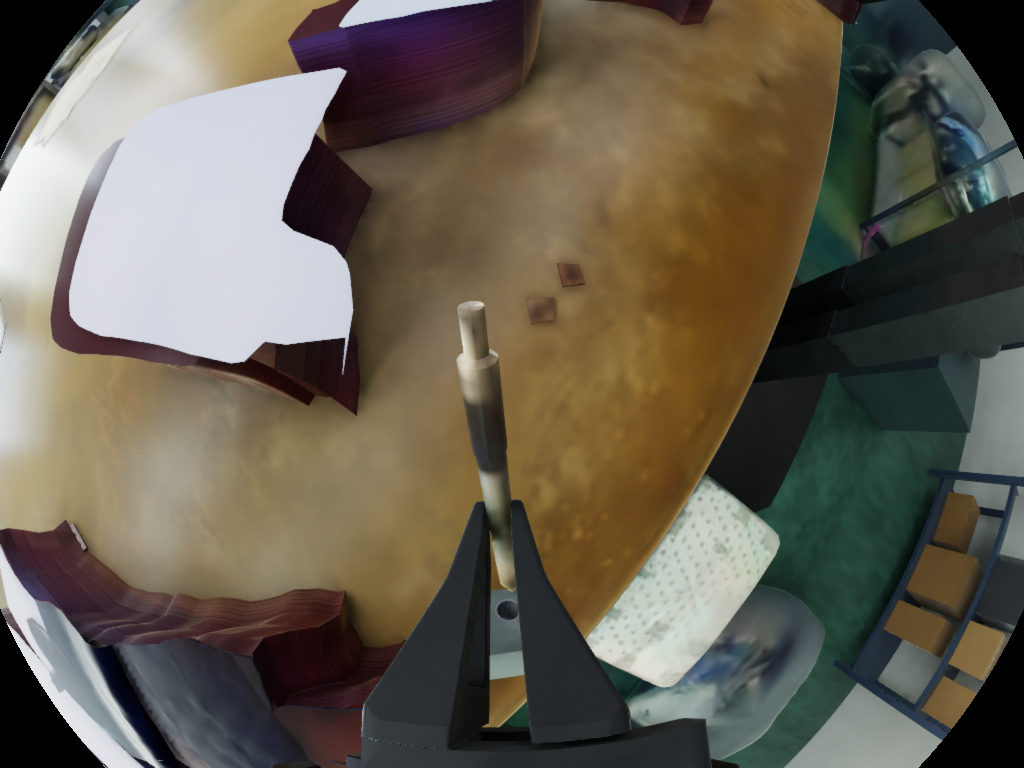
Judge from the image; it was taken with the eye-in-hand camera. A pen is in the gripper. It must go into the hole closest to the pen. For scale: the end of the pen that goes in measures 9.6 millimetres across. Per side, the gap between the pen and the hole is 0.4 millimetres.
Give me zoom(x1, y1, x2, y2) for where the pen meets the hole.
zoom(450, 530, 560, 640)
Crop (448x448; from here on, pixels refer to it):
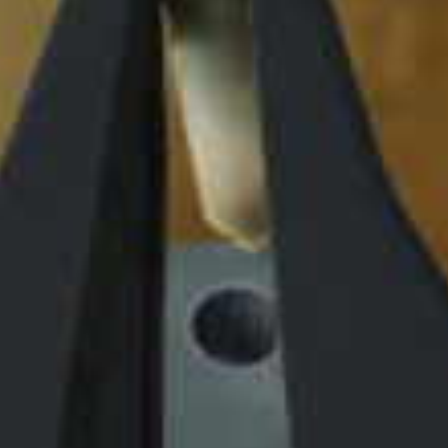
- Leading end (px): (254, 250)
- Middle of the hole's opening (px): (238, 326)
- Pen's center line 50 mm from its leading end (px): (217, 26)
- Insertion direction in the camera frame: [-0.05, 0.87, 0.49]
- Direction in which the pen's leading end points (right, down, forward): [0.07, 0.82, 0.57]
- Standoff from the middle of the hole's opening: 1 mm
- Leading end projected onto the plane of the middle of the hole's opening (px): (254, 253)

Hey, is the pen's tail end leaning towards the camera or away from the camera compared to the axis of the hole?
Towards

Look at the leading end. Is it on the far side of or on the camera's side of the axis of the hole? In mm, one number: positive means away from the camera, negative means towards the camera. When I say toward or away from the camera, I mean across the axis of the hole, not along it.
10

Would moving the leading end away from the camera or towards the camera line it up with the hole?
Towards
